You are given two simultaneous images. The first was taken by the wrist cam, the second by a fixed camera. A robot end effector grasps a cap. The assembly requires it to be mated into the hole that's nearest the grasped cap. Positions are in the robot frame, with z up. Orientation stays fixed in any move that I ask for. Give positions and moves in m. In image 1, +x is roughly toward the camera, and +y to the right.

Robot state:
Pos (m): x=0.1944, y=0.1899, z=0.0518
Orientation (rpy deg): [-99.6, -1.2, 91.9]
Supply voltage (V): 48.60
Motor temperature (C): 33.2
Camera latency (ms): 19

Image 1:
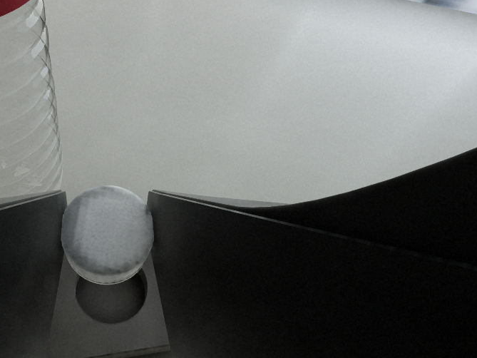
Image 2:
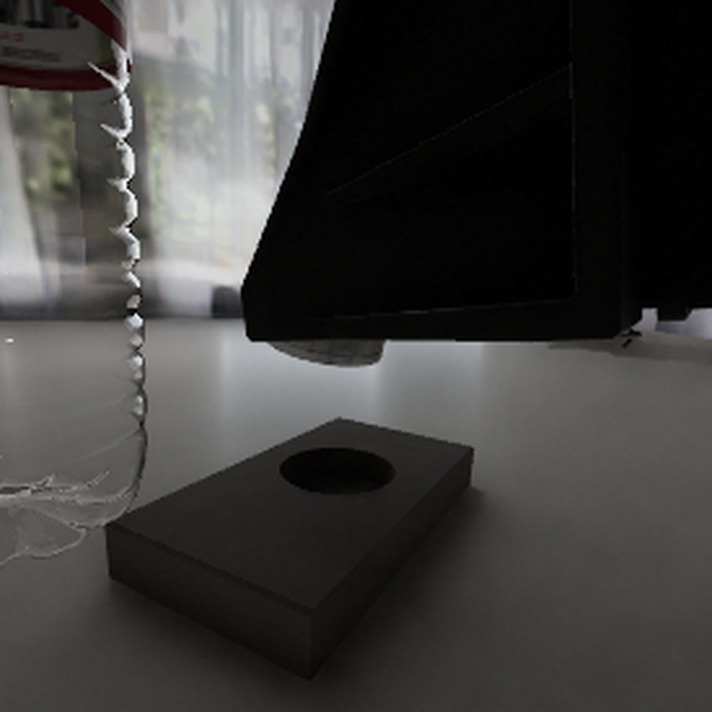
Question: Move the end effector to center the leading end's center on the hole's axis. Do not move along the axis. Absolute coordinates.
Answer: x=0.1982, y=0.1925, z=0.0518

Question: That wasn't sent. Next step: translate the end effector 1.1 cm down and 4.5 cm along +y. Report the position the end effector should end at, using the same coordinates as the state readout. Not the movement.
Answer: x=0.1944, y=0.2349, z=0.0408
